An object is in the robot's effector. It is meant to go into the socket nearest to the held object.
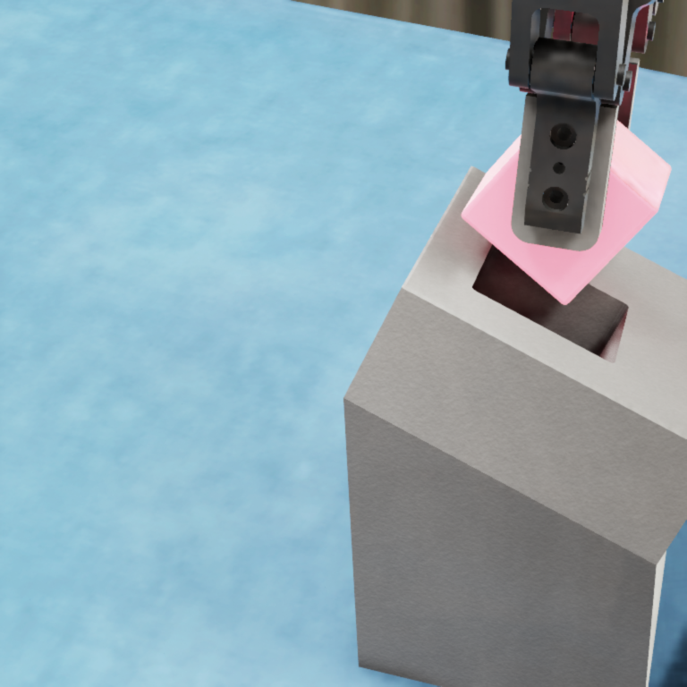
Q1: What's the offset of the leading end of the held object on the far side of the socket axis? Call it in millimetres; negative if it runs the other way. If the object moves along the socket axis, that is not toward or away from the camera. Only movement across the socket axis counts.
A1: 14
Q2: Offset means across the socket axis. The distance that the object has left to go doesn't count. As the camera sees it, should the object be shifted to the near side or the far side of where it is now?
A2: the near side
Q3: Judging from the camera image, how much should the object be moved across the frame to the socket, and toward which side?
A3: 14 mm toward the right
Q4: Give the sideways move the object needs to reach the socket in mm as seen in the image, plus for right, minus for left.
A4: +14 mm
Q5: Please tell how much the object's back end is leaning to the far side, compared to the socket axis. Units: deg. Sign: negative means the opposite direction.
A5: 0
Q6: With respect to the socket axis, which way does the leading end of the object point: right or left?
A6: Left
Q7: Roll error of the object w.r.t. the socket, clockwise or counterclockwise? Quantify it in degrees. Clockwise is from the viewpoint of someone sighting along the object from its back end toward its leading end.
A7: Clockwise, 1 deg
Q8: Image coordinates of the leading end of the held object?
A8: (523, 239)
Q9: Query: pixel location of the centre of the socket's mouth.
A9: (553, 297)
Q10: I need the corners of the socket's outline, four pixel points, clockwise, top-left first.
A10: (496, 235), (629, 305), (614, 364), (471, 288)
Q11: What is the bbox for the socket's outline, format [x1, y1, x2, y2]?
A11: [471, 235, 629, 364]
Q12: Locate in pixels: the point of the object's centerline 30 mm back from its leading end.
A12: (598, 158)
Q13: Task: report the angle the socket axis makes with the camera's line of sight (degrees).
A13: 68 deg
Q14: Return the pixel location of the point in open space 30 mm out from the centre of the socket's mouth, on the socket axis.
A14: (608, 200)
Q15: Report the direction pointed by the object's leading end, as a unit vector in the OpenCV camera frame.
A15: [-0.60, 0.66, 0.46]
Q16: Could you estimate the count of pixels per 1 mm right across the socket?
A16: 3.9
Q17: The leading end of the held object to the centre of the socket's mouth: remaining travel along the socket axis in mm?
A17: 5 mm
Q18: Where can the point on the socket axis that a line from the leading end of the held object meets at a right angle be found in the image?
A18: (561, 282)
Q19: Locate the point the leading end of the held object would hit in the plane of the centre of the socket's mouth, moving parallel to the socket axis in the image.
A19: (515, 254)
